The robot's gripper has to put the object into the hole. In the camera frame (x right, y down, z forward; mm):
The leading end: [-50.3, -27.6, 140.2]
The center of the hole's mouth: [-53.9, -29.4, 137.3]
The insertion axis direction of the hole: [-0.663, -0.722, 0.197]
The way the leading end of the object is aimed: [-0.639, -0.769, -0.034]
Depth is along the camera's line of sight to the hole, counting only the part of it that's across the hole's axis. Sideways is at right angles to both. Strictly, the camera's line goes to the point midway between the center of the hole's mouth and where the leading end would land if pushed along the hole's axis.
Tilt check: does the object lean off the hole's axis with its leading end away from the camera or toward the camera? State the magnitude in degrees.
toward, 13.6 deg

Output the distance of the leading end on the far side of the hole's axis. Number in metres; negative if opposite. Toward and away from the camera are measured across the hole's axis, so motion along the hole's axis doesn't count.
0.0033

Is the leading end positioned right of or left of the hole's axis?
right
